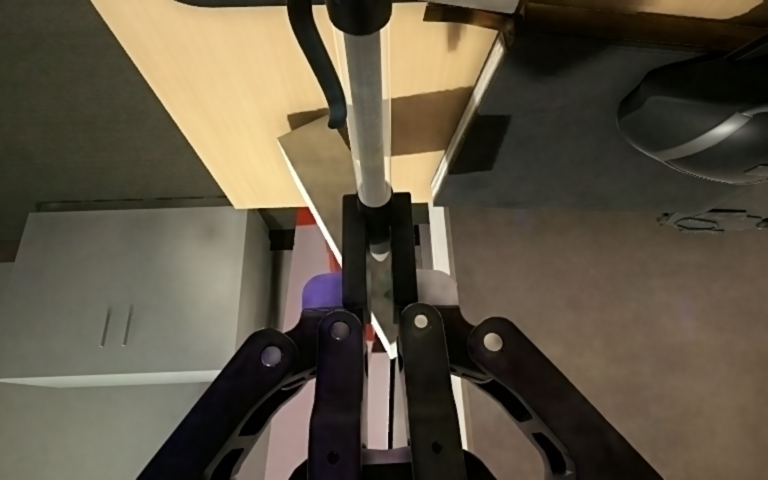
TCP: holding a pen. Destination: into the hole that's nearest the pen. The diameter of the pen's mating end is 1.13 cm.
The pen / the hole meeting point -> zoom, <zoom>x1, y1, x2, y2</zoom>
<zoom>320, 220, 430, 330</zoom>
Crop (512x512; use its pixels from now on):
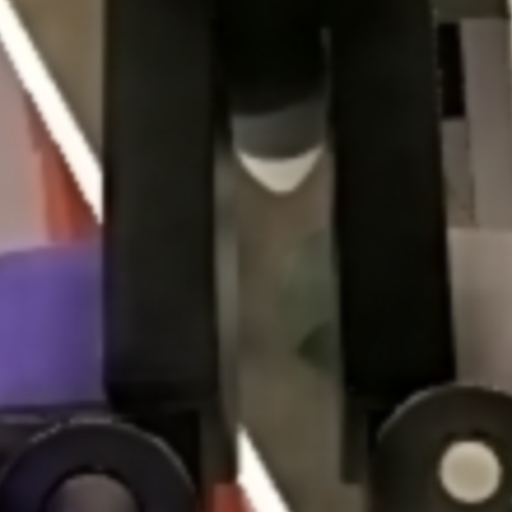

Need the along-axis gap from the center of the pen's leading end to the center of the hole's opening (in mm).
25 mm

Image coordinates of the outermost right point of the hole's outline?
x=439, y=294

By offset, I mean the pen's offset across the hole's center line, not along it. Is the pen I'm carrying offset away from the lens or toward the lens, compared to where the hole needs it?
It's offset away from the lens.

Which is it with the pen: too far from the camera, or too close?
Too far from the camera, 4 mm.

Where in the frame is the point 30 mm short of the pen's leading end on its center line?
x=268, y=35

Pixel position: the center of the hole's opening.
x=356, y=299

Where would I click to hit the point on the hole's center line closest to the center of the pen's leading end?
x=356, y=217

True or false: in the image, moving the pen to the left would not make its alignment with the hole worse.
False

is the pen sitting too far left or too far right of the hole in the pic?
too far left

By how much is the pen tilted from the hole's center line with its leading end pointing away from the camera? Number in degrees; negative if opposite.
0.1

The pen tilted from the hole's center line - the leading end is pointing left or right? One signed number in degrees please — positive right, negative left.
-0.3

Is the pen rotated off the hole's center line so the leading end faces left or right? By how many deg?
left, 0.3°

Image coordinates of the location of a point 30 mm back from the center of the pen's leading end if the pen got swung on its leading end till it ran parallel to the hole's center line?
x=266, y=34

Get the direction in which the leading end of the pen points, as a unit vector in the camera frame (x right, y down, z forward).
[0.02, 0.38, 0.93]

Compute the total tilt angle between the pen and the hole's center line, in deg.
0.3°
